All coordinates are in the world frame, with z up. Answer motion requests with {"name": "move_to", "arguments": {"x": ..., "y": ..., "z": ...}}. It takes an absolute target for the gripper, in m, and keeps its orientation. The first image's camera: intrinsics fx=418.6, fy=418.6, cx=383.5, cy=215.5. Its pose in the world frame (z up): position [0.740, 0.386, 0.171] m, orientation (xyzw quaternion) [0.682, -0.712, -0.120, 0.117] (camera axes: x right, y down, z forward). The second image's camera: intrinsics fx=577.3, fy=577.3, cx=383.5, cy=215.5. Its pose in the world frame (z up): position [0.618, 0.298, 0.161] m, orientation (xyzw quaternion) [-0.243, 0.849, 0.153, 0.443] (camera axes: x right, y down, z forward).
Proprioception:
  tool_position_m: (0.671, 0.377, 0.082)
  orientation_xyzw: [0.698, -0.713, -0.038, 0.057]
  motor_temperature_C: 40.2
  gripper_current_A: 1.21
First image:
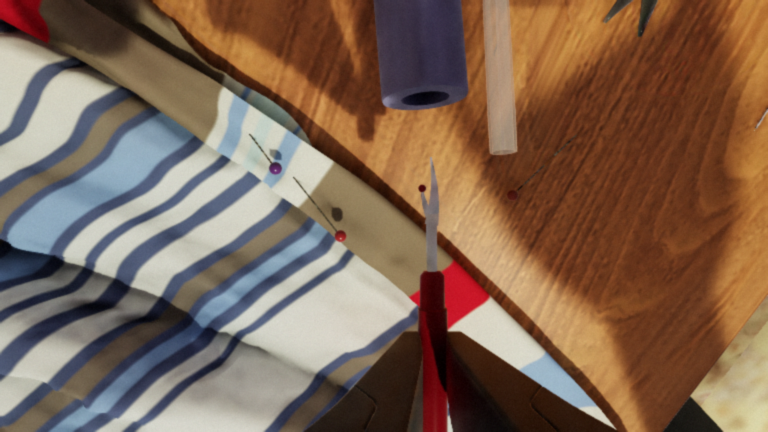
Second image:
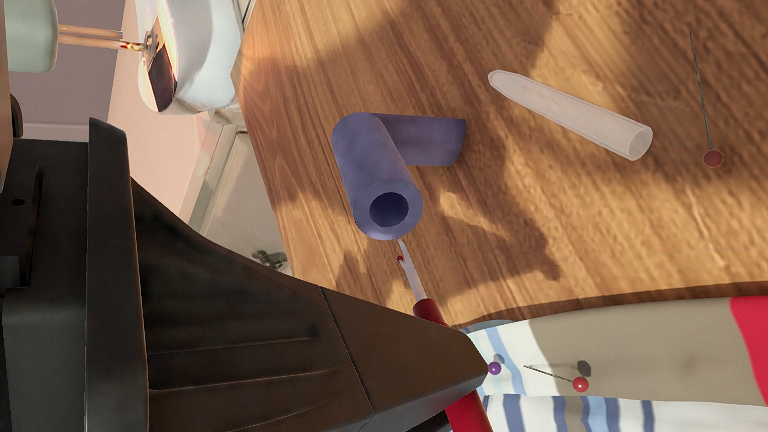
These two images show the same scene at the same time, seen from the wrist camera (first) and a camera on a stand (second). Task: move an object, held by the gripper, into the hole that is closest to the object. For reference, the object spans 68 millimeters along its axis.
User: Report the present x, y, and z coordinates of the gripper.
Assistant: (0.671, 0.377, 0.082)

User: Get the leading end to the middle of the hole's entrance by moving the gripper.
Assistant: {"name": "move_to", "arguments": {"x": 0.684, "y": 0.378, "z": 0.076}}
